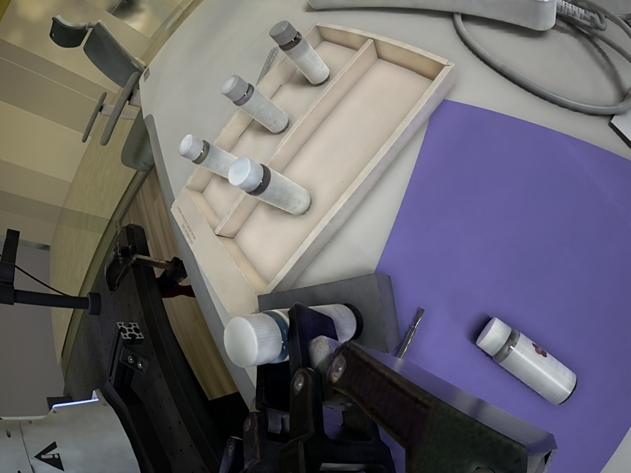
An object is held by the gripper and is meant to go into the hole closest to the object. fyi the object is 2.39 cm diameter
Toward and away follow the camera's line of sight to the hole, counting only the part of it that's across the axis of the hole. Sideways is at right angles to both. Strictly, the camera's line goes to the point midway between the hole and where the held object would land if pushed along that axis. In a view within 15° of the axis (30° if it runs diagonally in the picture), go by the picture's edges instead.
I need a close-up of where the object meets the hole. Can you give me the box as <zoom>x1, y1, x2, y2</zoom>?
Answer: <zoom>230, 220, 420, 410</zoom>
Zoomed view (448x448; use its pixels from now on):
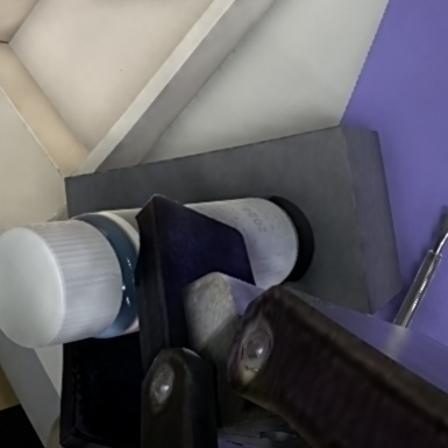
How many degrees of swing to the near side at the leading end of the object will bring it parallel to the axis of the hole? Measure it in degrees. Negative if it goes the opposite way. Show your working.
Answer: Leading end at (260, 243)
50 mm back along its center line: (130, 269)
If it were straight, that would be at (152, 268)
The difference has a component of 22.8 px to the far side
At about 4.25 px/mm, that's 22.8 / 4.25 = 5.4 mm
Its rear end leans asin(5.4 / 50) = 6° that way, so its leading end points to the near side
=> -6
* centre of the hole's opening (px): (268, 243)
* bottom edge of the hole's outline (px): (279, 290)
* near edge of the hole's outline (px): (312, 231)
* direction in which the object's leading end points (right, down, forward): [0.57, 0.15, 0.80]
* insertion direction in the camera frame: [0.48, 0.18, 0.86]
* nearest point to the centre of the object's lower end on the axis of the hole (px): (260, 245)
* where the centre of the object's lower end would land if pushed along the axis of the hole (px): (267, 241)
